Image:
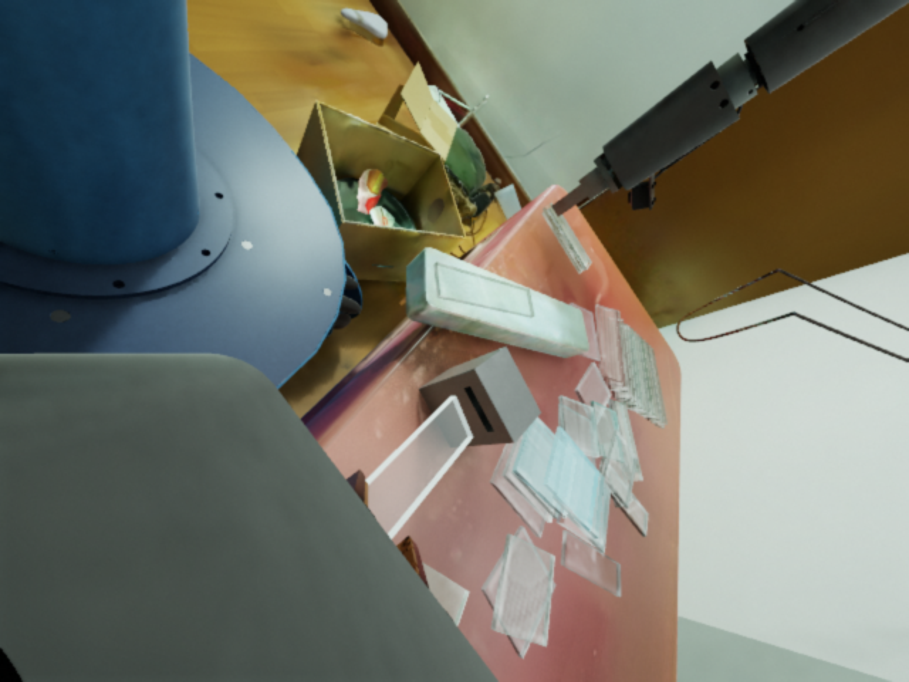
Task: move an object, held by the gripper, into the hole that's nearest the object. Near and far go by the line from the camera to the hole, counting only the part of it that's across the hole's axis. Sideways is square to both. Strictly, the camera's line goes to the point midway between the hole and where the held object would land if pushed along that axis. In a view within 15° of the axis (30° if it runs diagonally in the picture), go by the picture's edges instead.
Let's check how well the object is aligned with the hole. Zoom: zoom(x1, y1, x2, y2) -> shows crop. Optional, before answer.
zoom(300, 350, 530, 580)
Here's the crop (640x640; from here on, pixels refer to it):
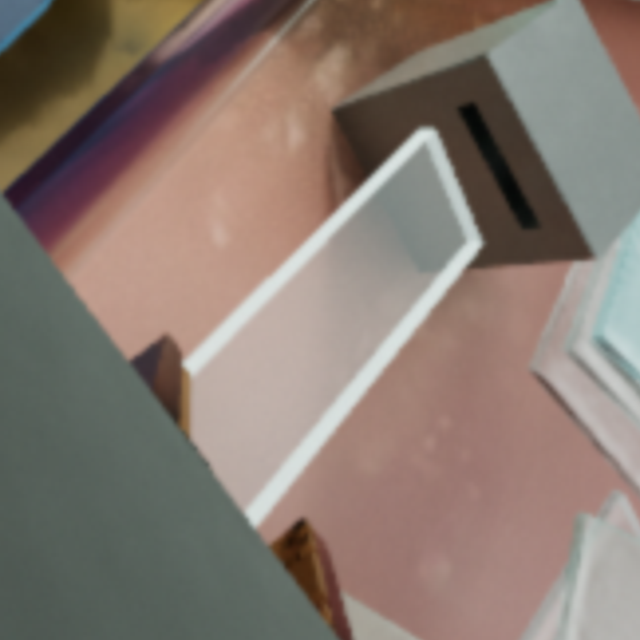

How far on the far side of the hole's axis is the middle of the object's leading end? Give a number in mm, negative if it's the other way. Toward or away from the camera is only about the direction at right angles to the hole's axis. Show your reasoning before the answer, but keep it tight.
Leading end at (452, 187), hole at (498, 167)
Gap along the axis ≈ 11.9 mm
Pushed straight in, it lands at (488, 156)
Its miss has a component of 0.6 px farther from the camera
Scale that way ≈ 3.11 px/mm
Offset = 0.6 / 3.11 = 0.2 mm
Final answer: 0.2

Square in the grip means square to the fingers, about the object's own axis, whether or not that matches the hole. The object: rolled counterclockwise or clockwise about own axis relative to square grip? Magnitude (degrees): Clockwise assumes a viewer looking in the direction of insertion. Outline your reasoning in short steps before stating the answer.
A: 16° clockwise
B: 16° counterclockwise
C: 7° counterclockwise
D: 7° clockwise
Across its leading end, its midline runs from (427, 129) to (475, 242)
Square in the fingers, that would run from (414, 130) to (489, 243)
So it's rolled about 16° clockwise
Final answer: A

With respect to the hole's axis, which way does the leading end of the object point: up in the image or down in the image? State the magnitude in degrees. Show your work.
Leading end at (452, 187)
50 mm back along its center line: (272, 388)
If it were straight, that would be at (251, 358)
The difference has a component of 35.7 px down in the image
At about 6.63 px/mm, that's 35.7 / 6.63 = 5.4 mm
Its back end leans asin(5.4 / 50) = 6° that way, so its leading end points up in the image
Final answer: Up, 6°

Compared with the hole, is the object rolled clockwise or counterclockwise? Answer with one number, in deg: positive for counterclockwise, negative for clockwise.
-16

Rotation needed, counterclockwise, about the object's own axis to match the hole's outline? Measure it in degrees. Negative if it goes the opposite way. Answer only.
16
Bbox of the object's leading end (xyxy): [420, 128, 483, 244]
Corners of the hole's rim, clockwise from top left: (456, 107), (474, 102), (541, 227), (522, 229)
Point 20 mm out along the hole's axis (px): (435, 222)
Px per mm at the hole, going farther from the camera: 3.1
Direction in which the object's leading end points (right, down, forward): [0.58, -0.46, 0.68]
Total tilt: 6°
